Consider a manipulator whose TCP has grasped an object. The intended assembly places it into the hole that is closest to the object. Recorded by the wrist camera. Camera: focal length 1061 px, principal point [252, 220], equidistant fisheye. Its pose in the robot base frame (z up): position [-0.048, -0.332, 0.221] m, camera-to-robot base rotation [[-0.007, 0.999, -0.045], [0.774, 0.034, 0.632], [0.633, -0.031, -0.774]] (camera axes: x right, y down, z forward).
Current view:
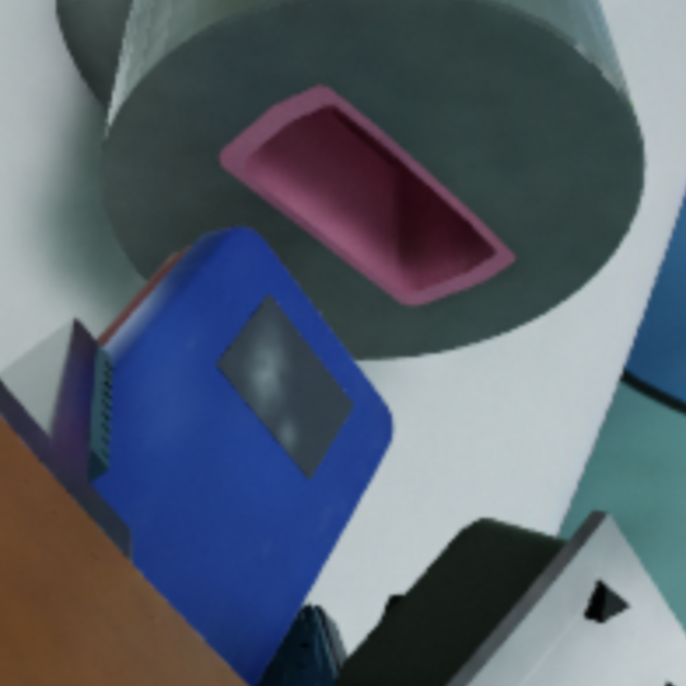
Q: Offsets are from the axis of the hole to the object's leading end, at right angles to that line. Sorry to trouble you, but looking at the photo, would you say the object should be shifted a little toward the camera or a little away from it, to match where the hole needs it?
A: toward
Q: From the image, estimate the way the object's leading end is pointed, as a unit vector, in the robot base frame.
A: [-0.58, 0.78, -0.24]
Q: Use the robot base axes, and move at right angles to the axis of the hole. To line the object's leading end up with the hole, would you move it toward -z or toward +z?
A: +z
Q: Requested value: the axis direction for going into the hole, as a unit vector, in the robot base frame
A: [-0.78, 0.42, -0.46]
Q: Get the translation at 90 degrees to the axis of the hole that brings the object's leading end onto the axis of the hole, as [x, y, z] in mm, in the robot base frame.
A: [-10.1, 3.6, 20.4]
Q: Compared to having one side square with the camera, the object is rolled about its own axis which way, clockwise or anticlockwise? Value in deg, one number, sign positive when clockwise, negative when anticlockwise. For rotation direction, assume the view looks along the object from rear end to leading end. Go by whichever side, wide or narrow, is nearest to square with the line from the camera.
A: 26
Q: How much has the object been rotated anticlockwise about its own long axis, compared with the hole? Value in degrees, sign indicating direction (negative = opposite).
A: 1
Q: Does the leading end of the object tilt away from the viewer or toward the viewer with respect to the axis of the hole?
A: away
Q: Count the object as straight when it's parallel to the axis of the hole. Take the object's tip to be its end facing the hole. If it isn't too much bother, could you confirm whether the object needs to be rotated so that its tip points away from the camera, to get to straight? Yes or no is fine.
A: No
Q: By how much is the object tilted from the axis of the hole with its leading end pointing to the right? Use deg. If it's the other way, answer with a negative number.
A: 24
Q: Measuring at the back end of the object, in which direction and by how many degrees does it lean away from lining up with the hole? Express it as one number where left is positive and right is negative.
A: +24°
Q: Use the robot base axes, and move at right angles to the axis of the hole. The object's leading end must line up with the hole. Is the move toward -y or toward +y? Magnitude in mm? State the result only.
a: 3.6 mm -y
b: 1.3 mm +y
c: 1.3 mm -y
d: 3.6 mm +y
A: d
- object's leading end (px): [291, 332]
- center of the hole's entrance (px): [374, 209]
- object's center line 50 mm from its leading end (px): [165, 512]
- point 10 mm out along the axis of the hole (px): [376, 248]
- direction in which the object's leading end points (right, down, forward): [0.45, -0.55, 0.71]
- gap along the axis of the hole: 18.3 mm
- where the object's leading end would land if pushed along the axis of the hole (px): [292, 260]
